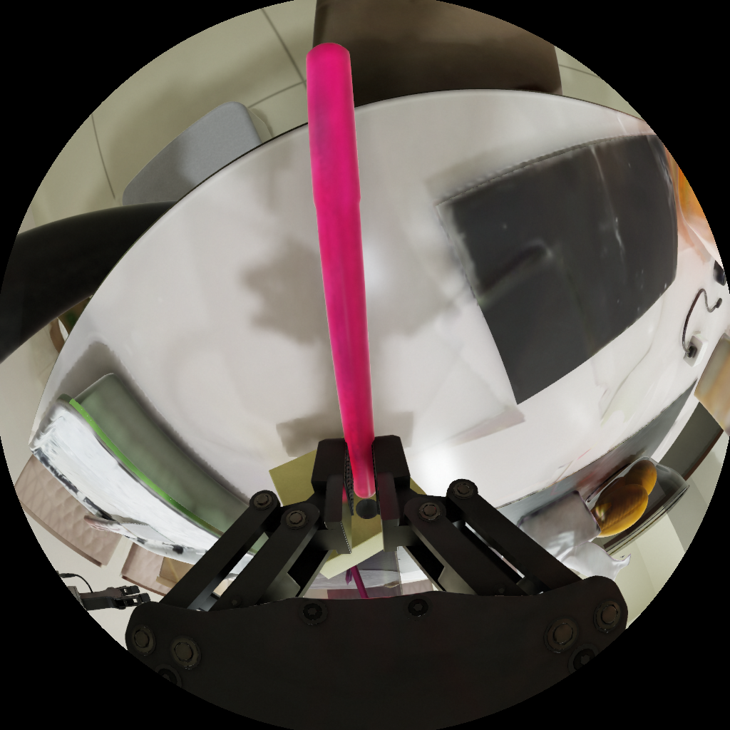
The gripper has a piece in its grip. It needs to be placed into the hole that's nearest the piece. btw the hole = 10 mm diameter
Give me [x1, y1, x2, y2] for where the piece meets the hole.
[320, 440, 440, 560]
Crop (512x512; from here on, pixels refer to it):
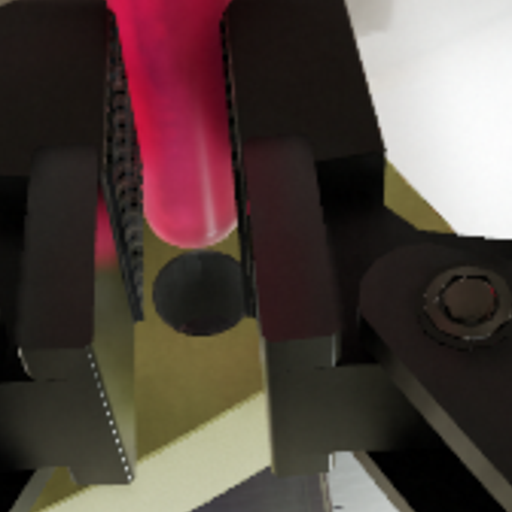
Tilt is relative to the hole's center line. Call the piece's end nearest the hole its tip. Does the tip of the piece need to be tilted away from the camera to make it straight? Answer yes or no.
yes
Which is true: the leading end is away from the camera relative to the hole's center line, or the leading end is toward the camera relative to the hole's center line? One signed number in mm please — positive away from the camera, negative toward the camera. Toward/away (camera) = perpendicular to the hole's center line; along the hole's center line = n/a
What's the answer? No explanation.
-3.9
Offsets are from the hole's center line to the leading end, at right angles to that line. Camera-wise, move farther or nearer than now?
Farther
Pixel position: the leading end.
(194, 217)
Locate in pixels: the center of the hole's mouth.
(202, 292)
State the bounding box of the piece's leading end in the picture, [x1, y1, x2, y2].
[148, 181, 241, 255]
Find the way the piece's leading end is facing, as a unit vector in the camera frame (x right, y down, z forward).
[0.06, 0.88, 0.48]
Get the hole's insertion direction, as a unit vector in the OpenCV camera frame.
[0.06, 0.83, 0.56]
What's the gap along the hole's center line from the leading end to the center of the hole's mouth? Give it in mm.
25.3 mm
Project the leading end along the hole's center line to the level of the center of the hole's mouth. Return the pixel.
(208, 323)
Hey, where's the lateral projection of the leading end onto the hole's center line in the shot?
(187, 181)
